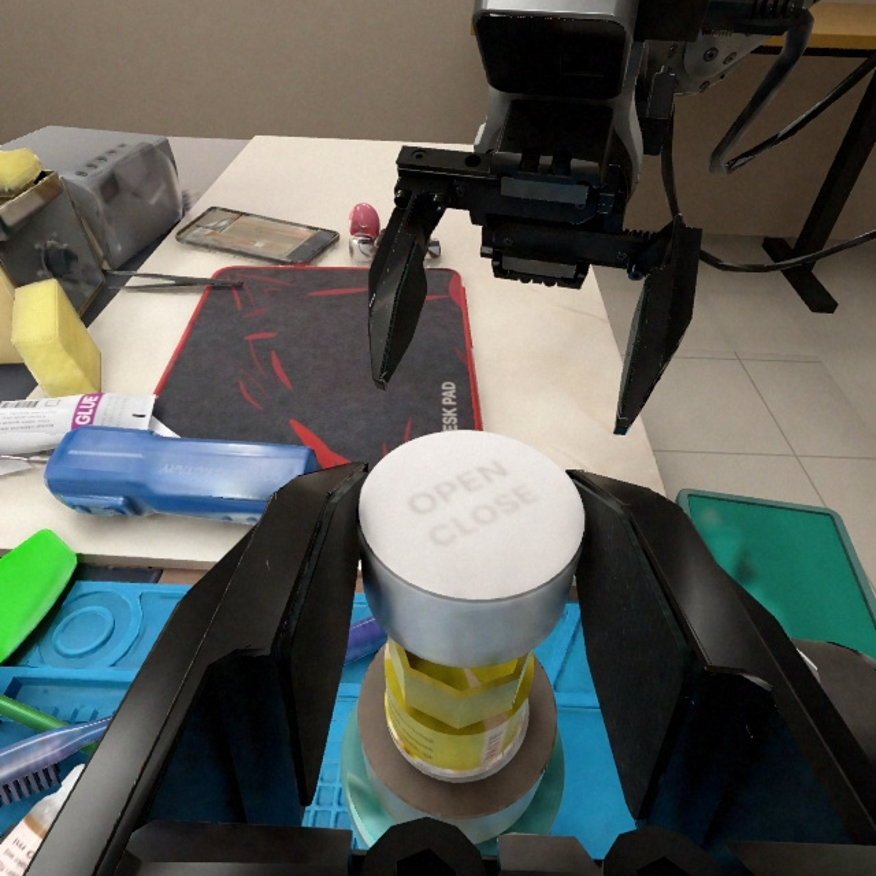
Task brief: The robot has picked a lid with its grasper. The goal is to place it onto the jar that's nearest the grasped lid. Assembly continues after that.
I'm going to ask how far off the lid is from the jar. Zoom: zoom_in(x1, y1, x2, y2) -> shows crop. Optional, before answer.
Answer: zoom_in(250, 420, 670, 840)
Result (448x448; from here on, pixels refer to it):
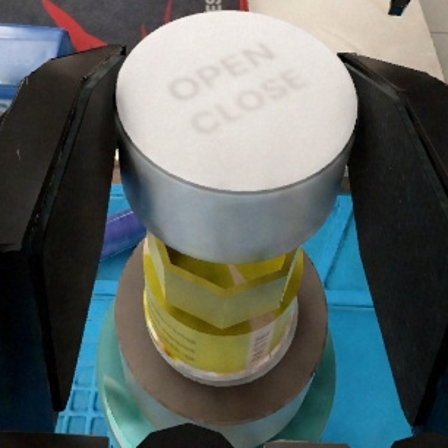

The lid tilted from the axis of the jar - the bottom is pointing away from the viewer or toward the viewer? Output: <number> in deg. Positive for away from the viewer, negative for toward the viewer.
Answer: -2

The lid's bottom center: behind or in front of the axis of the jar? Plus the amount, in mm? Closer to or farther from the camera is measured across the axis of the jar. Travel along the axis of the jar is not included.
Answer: In front, 3.7 mm

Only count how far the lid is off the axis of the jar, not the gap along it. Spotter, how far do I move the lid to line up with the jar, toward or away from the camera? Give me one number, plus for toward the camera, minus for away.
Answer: -3.7 mm

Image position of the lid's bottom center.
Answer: [229, 160]

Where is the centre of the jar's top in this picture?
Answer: [226, 216]

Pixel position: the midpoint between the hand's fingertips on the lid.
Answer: [231, 60]

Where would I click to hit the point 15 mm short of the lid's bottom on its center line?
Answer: [235, 97]

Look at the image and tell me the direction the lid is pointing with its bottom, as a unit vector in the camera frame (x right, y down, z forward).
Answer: [-0.02, 0.75, 0.66]

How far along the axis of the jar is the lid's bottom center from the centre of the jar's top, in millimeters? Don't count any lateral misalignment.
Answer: 23.7 mm

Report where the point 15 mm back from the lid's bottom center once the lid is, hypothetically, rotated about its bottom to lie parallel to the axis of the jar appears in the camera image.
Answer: [235, 100]

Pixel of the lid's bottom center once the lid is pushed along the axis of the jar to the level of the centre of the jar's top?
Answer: [223, 233]

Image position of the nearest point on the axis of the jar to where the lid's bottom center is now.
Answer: [233, 141]
